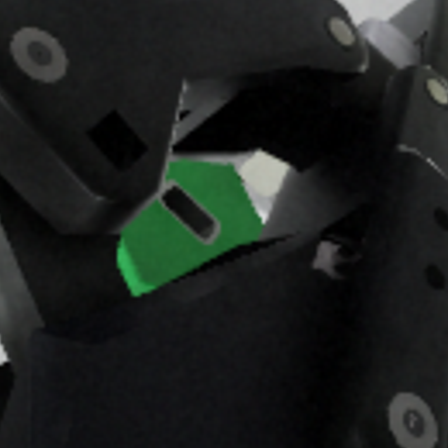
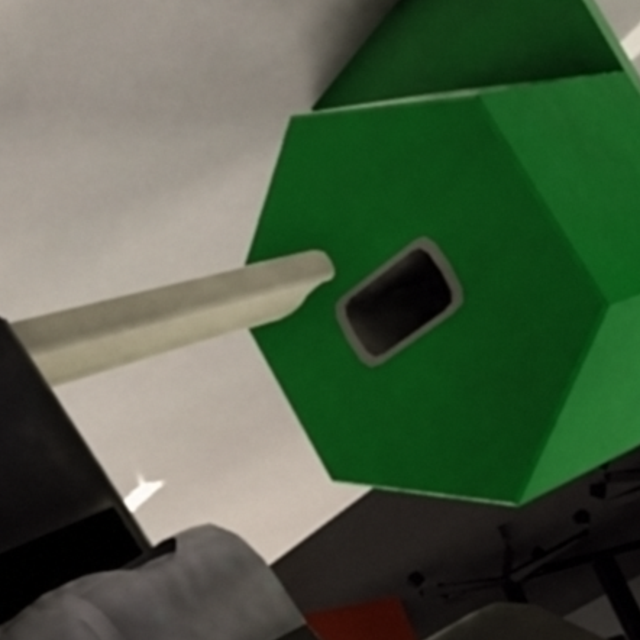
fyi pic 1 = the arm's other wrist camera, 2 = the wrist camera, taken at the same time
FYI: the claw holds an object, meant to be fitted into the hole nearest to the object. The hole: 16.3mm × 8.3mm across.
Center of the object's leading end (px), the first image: (251, 183)
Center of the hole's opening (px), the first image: (189, 212)
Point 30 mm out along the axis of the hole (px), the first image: (261, 155)
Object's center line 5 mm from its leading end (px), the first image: (264, 174)
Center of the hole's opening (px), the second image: (396, 303)
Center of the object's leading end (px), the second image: (310, 281)
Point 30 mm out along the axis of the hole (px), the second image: (232, 354)
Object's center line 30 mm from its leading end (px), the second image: (122, 332)
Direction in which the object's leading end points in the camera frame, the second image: [0.71, -0.18, 0.68]
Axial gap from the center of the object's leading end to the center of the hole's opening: 18.2 mm
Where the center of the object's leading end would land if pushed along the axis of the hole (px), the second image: (406, 255)
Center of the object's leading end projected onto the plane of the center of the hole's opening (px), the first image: (209, 215)
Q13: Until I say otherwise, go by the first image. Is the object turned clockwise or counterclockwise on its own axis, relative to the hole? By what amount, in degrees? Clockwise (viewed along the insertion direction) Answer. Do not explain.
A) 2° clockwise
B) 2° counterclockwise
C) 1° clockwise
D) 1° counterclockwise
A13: B
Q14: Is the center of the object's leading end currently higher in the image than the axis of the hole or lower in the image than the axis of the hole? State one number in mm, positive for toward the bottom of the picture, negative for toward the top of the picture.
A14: 3.9
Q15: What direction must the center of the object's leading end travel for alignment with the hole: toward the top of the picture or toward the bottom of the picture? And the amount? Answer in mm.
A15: Up, 3.9 mm
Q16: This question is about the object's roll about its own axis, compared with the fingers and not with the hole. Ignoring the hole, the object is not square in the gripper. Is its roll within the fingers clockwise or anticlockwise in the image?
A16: Clockwise
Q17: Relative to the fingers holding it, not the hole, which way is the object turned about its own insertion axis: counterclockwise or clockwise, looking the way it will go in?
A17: Clockwise
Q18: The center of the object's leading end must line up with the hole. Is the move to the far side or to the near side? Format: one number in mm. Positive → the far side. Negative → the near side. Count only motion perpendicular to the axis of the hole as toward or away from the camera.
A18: -5.1
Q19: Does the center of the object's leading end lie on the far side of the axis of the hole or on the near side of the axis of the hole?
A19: Far side
